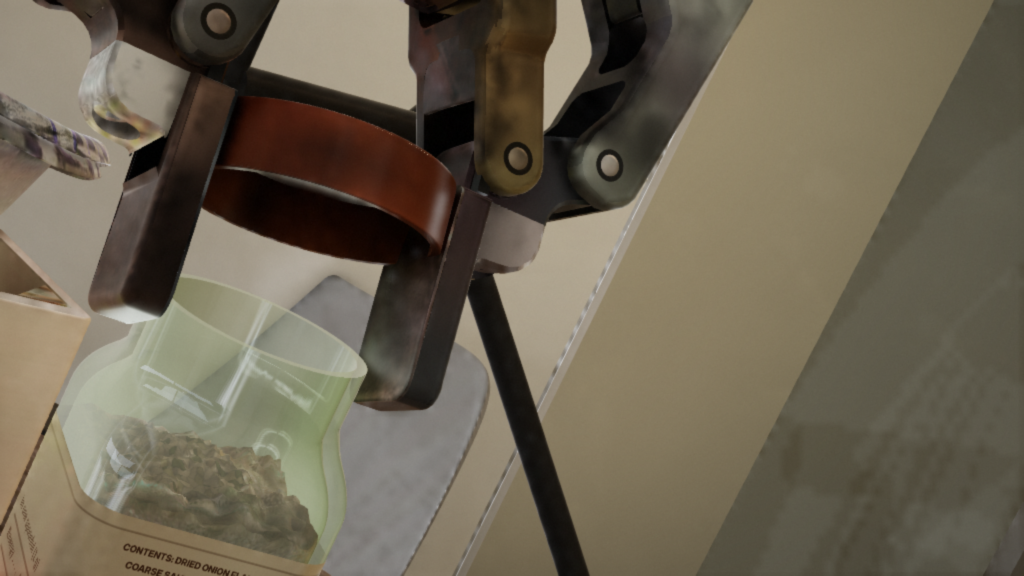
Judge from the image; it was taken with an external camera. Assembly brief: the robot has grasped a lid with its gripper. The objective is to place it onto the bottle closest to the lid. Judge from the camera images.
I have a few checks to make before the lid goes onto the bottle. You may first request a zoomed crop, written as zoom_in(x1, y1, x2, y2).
zoom_in(0, 0, 540, 540)
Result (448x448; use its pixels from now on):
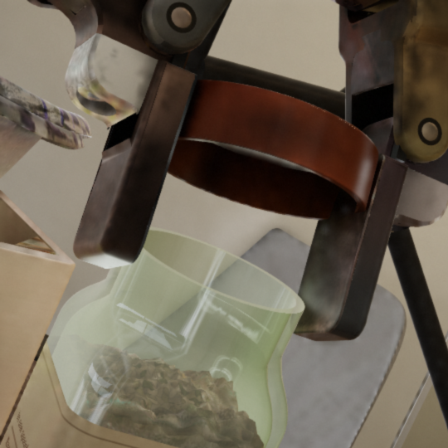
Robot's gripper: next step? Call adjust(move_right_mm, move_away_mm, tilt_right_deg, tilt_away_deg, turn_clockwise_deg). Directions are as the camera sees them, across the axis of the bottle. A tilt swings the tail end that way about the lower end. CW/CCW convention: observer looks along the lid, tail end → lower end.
adjust(0.4, -0.3, 8, -23, 0)
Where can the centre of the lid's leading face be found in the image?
(254, 181)
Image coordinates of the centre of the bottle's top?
(217, 268)
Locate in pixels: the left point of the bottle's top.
(127, 228)
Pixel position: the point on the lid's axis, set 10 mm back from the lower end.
(268, 135)
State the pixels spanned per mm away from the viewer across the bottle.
1.1
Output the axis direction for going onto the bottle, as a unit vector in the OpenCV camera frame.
[-0.43, 0.89, 0.13]
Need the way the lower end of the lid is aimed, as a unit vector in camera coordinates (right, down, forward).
[-0.24, 0.94, -0.24]
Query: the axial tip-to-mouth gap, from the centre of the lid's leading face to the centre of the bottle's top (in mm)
19 mm
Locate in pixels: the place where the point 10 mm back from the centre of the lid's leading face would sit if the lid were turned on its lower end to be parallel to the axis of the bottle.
(275, 136)
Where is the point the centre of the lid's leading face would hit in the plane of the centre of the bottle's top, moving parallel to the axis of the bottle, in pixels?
(215, 267)
